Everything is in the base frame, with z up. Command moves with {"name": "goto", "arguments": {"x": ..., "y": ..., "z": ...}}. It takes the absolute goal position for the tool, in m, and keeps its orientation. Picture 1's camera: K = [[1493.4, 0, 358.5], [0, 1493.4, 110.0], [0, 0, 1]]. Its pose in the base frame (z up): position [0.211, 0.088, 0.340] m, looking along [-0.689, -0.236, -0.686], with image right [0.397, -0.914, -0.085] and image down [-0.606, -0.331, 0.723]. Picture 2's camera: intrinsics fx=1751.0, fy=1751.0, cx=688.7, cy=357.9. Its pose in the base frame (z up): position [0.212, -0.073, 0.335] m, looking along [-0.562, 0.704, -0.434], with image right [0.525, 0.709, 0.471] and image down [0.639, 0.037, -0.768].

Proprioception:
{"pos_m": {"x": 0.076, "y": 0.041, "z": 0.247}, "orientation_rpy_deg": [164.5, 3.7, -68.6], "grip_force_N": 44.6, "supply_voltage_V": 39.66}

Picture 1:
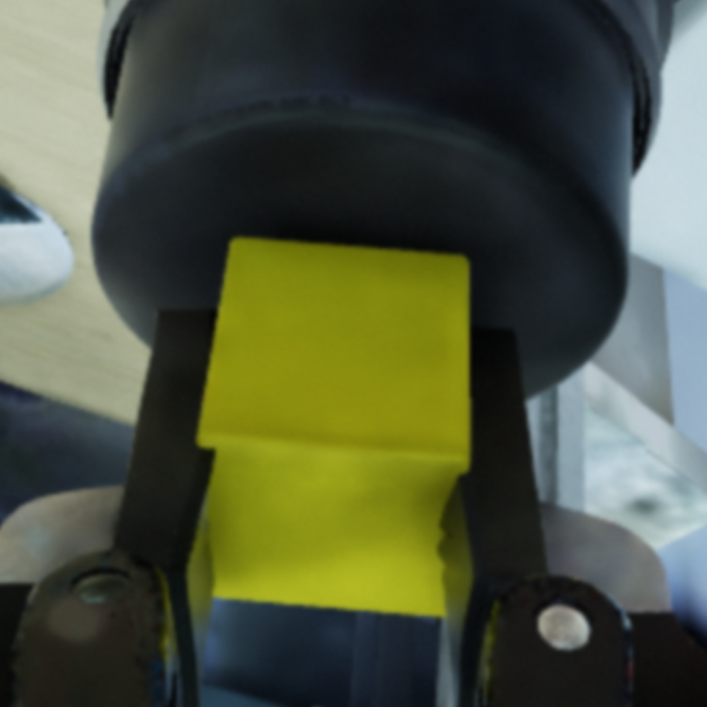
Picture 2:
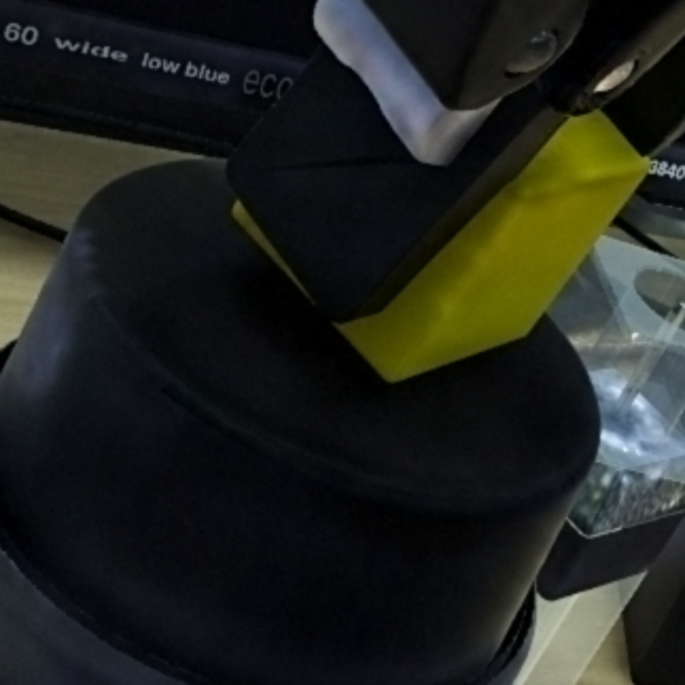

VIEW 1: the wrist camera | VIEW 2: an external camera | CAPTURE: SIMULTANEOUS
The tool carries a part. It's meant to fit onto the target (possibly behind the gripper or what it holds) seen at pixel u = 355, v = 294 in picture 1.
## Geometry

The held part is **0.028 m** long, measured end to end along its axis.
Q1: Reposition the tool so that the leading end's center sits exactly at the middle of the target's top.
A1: {"name": "goto", "arguments": {"x": 0.076, "y": 0.040, "z": 0.242}}
